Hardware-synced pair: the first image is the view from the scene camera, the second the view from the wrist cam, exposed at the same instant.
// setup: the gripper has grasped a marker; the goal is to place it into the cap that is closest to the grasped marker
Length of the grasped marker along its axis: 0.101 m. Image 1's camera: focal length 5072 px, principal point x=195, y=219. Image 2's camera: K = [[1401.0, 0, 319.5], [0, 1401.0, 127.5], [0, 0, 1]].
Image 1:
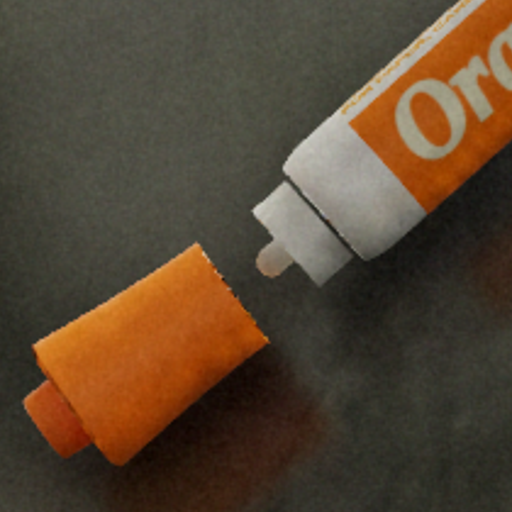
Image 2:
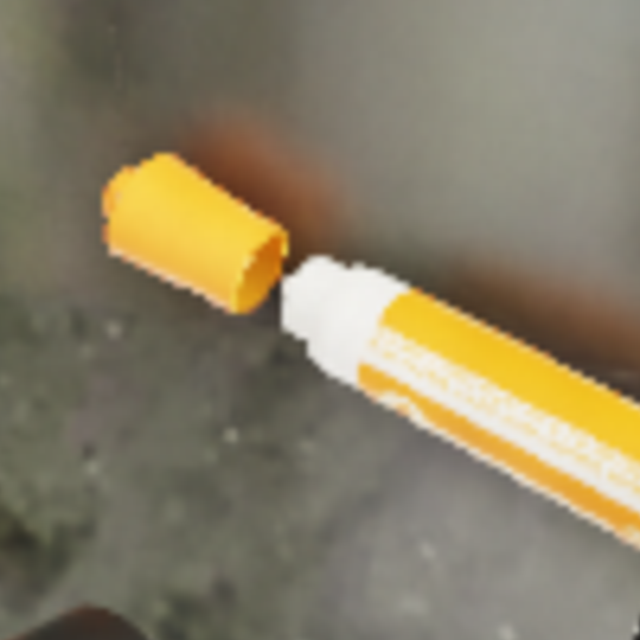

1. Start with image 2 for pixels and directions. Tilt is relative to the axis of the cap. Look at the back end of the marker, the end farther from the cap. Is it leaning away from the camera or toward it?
Toward it
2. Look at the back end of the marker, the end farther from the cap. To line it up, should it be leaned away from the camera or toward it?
Away
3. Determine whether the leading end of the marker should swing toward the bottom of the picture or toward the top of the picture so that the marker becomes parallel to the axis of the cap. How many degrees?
up, 1°
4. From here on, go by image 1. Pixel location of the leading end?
x=260, y=271
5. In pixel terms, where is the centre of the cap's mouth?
x=232, y=292
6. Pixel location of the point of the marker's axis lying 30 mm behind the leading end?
x=443, y=107
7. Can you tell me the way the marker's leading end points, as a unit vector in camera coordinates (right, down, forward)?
[-0.74, 0.67, 0.01]
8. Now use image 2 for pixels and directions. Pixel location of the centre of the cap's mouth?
x=260, y=271
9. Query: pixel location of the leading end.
x=284, y=282
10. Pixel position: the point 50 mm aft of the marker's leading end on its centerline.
x=569, y=436
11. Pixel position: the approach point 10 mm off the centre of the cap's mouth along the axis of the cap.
x=313, y=302
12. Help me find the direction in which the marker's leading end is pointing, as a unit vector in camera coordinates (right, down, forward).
[-0.81, -0.38, 0.45]
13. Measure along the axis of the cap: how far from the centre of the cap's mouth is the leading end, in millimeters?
4 mm
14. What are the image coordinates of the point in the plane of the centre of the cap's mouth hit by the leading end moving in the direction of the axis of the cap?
x=261, y=269
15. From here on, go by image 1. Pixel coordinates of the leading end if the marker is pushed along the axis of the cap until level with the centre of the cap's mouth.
x=232, y=292
